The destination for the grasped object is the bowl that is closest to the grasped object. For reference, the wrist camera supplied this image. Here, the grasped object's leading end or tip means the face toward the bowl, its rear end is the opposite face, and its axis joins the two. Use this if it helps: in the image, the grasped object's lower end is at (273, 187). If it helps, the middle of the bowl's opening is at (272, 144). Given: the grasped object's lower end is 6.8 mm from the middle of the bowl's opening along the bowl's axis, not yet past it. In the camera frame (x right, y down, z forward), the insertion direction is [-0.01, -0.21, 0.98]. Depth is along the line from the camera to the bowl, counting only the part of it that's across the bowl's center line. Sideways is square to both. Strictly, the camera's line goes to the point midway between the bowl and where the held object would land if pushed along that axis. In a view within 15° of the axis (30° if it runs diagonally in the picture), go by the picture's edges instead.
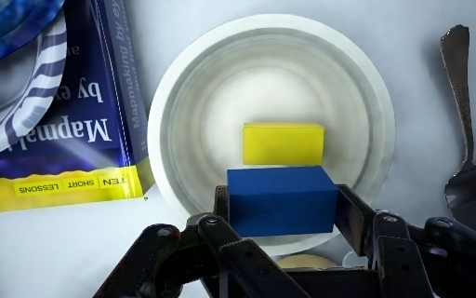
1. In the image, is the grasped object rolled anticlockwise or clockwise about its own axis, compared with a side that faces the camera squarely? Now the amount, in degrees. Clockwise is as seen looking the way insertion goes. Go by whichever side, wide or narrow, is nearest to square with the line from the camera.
19 deg clockwise

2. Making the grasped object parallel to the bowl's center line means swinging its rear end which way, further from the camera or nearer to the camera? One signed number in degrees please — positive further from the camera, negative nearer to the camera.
-11

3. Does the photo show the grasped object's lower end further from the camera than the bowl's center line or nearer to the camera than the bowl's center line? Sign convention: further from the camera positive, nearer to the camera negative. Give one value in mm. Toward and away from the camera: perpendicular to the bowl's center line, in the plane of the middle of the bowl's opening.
23.7
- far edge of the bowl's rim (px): (314, 235)
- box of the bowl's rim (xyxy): [161, 27, 381, 244]
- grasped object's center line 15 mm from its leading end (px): (278, 200)
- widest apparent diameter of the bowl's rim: 222 px
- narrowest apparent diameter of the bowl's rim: 214 px
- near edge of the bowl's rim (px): (222, 38)
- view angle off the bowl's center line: 13 deg
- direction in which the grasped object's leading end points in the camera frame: [-0.07, -0.39, 0.92]
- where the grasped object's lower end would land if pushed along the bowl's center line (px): (272, 183)
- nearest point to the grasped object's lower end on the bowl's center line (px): (273, 146)
